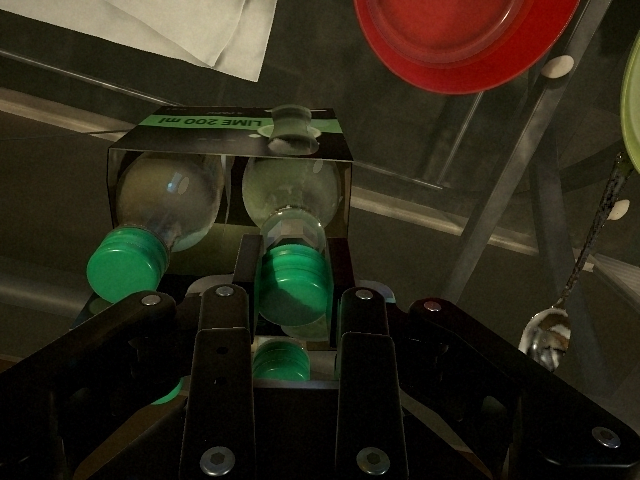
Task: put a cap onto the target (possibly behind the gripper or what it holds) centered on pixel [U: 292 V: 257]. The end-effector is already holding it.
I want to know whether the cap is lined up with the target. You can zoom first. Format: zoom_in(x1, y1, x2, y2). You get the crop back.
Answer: zoom_in(220, 200, 360, 340)
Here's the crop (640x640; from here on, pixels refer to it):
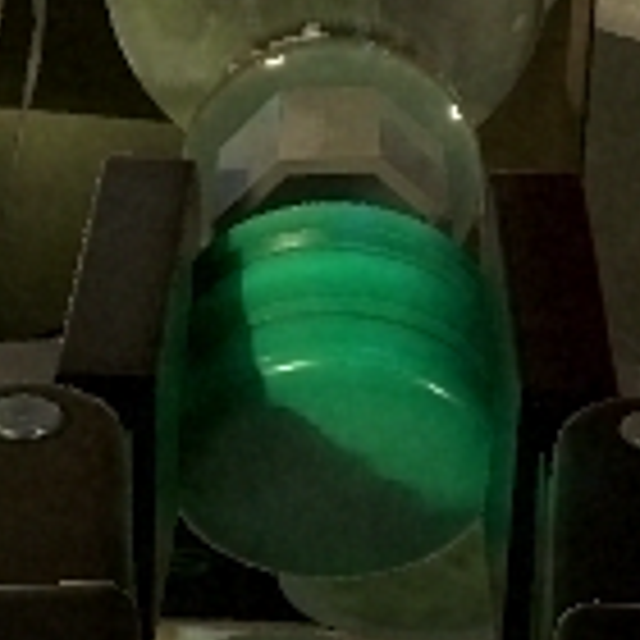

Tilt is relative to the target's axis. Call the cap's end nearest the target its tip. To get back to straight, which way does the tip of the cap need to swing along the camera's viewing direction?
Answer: Away from the camera

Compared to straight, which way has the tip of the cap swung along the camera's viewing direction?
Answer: Toward the camera

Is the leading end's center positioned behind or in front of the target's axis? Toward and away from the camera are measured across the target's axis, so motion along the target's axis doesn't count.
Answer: behind

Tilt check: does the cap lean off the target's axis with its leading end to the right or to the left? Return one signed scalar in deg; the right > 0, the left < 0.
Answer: 0
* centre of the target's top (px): (333, 264)
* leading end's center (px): (333, 319)
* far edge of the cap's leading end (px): (333, 428)
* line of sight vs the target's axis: 29°
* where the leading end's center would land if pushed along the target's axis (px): (333, 285)
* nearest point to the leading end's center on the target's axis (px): (333, 297)
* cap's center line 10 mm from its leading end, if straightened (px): (333, 387)
